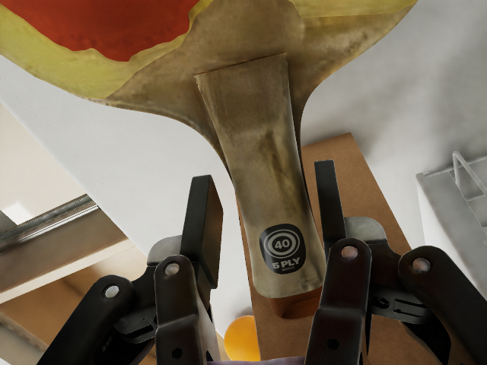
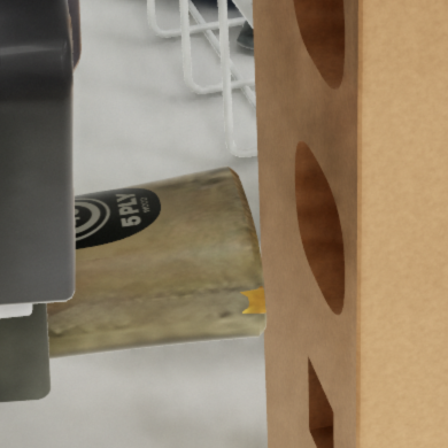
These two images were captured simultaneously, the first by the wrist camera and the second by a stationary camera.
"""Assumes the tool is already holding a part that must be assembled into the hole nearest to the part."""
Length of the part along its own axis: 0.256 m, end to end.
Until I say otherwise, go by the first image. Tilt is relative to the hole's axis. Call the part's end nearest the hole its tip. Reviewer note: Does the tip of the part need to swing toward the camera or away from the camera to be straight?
The tip needs to swing 2° away from the camera.
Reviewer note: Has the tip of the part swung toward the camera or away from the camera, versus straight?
The tip has swung 2° toward the camera.
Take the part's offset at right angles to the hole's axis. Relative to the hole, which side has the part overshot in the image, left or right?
Left
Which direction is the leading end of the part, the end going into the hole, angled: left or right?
left
